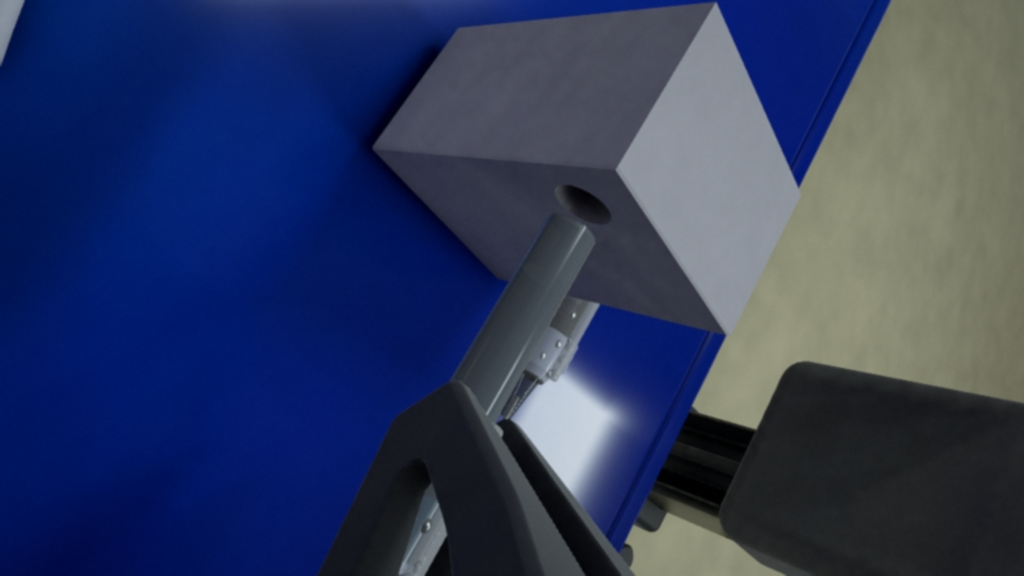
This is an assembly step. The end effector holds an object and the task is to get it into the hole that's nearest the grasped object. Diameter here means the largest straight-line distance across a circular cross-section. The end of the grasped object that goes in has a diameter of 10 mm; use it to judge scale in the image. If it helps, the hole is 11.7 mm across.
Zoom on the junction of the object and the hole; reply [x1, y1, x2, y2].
[410, 80, 710, 380]
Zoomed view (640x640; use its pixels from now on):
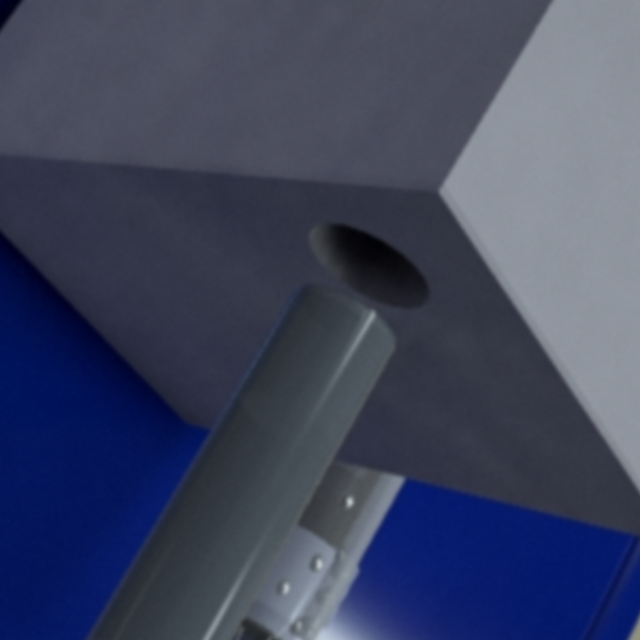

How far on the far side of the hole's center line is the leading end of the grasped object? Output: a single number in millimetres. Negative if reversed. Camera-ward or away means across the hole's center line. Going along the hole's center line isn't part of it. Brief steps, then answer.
Leading end at x=344, y=318, hole at x=368, y=267
Gap along the axis ≈ 4.6 mm
Pushed straight in, it lands at x=370, y=276
Its miss has a component of 7.4 px to the far side
Scale that way ≈ 4.83 px/mm
Offset = 7.4 / 4.83 = 1.5 mm
=> 1.5
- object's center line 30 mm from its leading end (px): x=172, y=617
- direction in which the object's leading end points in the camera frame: [0.49, -0.83, 0.28]
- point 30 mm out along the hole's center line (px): x=192, y=559
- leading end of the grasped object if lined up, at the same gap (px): x=342, y=309
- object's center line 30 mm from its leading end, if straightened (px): x=166, y=614
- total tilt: 1°
